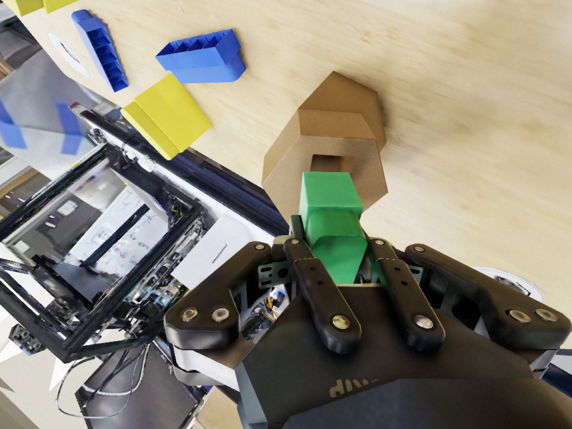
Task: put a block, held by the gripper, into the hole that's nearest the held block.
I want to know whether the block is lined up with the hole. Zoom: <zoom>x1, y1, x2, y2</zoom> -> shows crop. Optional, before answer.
<zoom>220, 110, 470, 360</zoom>
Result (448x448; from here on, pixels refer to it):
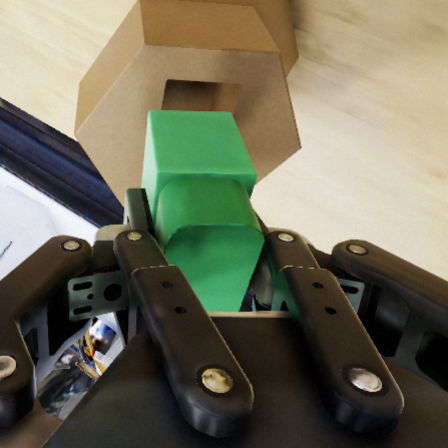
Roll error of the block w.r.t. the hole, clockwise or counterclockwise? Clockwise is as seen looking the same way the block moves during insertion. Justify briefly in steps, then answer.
Across its leading end, its midline runs from (142, 176) to (216, 177)
Matched to the hole, that would run from (142, 174) to (216, 178)
So it's rolled about 2° counterclockwise
Answer: counterclockwise
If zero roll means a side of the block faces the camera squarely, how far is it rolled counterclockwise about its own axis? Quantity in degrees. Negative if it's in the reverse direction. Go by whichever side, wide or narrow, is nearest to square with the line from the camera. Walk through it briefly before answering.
Across its leading end, its midline runs from (142, 176) to (216, 177)
Square to the camera, that would run from (143, 184) to (216, 169)
So it's rolled about 16° clockwise
Answer: -16
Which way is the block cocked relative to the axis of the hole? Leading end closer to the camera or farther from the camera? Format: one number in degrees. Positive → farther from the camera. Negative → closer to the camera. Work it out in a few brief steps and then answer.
Leading end at (179, 176)
50 mm back along its center line: (198, 271)
If it were straight, that would be at (196, 278)
The difference has a component of 6.0 px closer to the camera
At about 1.71 px/mm, that's 6.0 / 1.71 = 3.5 mm
Its rear end leans asin(3.5 / 50) = 4° that way, so its leading end points farther from the camera
Answer: 4
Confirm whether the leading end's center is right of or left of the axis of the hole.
left
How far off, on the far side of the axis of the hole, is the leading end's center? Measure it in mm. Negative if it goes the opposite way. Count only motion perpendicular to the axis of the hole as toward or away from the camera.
-4.8
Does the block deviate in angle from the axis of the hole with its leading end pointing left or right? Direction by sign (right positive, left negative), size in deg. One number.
-1
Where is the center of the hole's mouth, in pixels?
(189, 142)
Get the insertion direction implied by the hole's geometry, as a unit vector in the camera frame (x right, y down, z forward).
[-0.01, -0.70, 0.72]
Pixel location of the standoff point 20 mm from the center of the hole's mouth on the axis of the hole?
(195, 170)
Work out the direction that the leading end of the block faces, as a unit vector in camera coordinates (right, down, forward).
[-0.01, -0.64, 0.77]
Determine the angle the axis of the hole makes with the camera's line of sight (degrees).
39 deg
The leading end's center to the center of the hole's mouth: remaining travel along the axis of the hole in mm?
27.0 mm
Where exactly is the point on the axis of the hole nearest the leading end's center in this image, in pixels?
(198, 181)
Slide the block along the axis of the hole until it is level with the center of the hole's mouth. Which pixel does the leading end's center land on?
(172, 137)
